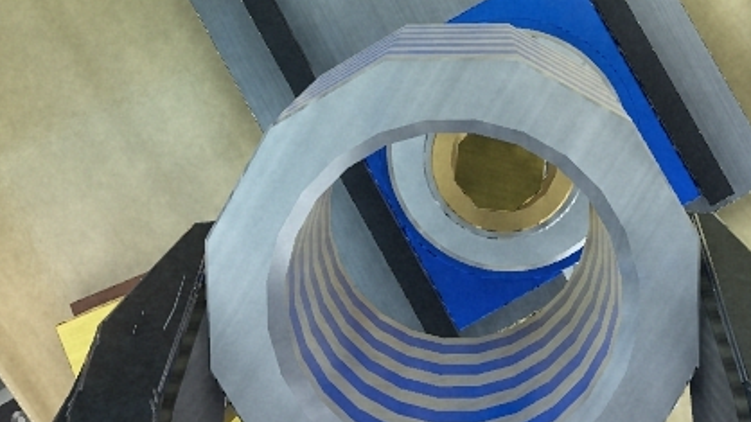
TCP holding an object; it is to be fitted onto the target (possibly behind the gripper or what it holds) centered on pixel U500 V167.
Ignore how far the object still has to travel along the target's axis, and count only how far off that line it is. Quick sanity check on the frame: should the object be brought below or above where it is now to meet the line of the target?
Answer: Above

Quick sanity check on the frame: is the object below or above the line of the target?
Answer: Below

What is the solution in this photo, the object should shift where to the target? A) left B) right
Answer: B

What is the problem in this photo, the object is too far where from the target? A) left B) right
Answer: A

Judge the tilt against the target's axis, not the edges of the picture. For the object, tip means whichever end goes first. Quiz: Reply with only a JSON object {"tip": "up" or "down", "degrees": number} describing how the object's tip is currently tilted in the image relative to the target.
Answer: {"tip": "up", "degrees": 7.2}

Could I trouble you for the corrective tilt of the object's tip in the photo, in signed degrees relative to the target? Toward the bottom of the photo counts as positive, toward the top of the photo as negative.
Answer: +7.2°

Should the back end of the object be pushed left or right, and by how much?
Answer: Left, 1.8°

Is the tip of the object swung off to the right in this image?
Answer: No.
